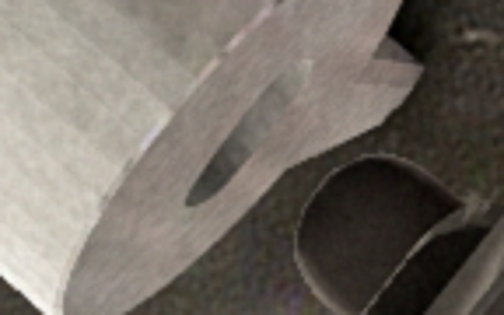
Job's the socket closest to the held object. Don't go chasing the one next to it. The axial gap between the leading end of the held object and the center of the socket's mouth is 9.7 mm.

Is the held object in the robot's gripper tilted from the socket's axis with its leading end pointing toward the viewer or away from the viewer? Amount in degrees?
1° away
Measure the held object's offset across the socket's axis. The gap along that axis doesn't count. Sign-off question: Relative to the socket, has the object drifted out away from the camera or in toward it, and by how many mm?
Out away from the camera, 4.5 mm
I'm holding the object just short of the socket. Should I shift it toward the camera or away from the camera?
I should shift it toward the camera.
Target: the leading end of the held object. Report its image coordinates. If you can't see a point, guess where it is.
(321, 189)
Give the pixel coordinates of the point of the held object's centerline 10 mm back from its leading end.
(386, 245)
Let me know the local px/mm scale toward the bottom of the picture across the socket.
8.9
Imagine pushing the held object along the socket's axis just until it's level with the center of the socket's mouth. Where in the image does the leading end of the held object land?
(259, 136)
